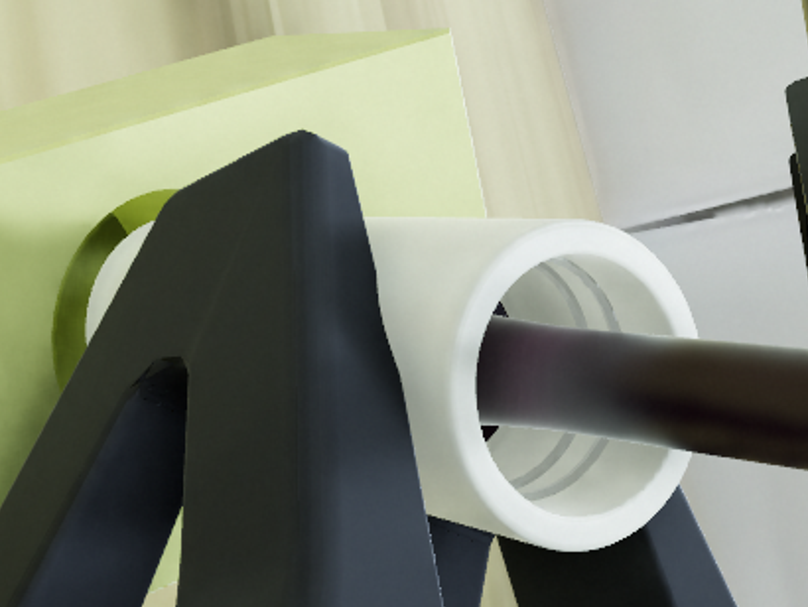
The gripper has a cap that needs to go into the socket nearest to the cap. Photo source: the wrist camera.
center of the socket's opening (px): [174, 331]
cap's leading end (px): [181, 326]
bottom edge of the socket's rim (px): [150, 475]
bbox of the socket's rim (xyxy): [52, 188, 288, 476]
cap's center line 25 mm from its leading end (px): [396, 357]
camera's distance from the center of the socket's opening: 13.9 cm
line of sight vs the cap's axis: 31°
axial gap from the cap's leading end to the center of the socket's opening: 1 mm
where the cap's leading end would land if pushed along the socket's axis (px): [173, 324]
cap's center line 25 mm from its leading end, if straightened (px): [422, 370]

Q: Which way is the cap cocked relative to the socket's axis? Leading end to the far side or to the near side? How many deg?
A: far side, 5°

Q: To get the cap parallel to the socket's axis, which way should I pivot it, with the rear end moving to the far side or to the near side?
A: far side

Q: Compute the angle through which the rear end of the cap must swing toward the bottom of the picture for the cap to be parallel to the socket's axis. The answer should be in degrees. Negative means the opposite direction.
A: 1
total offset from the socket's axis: 0 mm
